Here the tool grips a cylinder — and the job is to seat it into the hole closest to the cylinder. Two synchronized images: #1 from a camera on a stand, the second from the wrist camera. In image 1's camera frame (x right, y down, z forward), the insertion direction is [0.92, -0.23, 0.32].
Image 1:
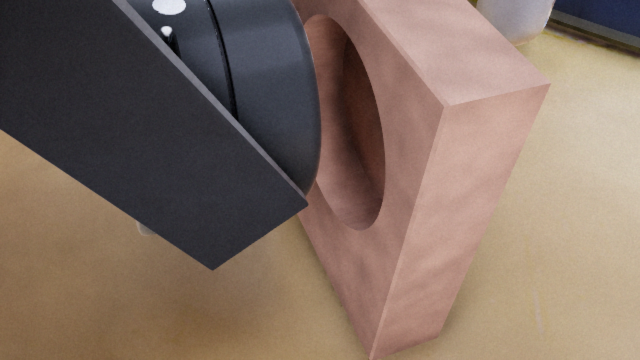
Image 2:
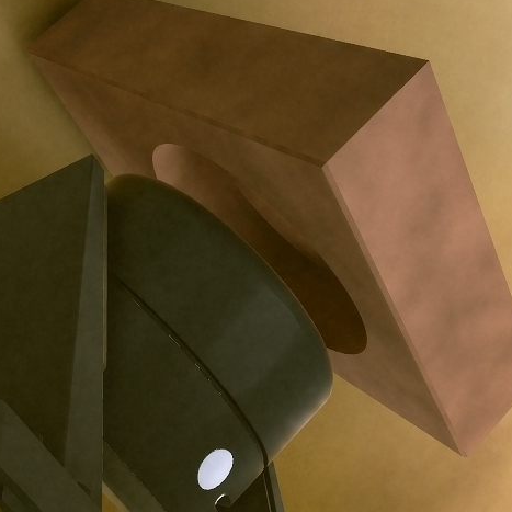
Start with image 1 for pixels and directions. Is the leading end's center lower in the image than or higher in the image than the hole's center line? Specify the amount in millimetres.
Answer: higher, 10.2 mm
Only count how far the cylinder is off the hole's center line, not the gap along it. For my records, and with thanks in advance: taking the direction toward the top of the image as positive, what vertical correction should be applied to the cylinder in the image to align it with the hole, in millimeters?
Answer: -10.2 mm
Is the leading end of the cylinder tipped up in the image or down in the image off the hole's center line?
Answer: down
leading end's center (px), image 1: (286, 94)
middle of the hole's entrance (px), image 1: (333, 125)
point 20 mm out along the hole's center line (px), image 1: (260, 141)
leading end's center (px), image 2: (222, 279)
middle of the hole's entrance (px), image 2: (252, 251)
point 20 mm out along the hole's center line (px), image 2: (182, 321)
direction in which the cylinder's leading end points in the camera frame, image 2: [0.71, -0.65, 0.26]
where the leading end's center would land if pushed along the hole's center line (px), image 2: (262, 239)
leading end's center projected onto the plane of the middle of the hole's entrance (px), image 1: (325, 86)
